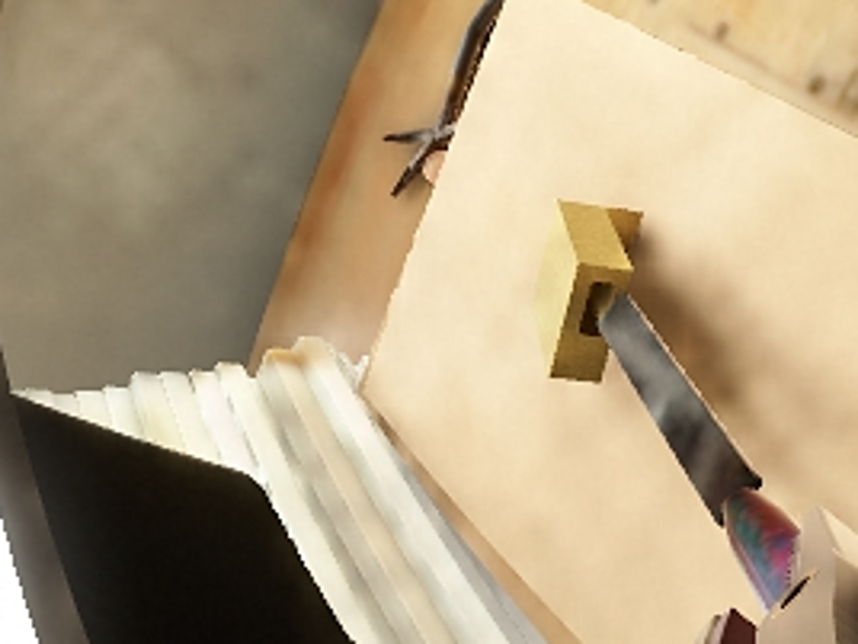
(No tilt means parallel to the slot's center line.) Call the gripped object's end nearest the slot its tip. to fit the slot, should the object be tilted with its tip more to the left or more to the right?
right
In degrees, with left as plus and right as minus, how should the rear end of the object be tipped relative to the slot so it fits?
+5°
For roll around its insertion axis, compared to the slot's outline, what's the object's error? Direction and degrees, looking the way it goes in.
Clockwise 25°
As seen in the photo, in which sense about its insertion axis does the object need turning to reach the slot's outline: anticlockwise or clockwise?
anticlockwise
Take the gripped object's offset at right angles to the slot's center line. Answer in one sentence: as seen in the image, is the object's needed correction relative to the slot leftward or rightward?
Its needed correction is leftward.
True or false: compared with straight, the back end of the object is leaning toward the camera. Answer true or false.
true
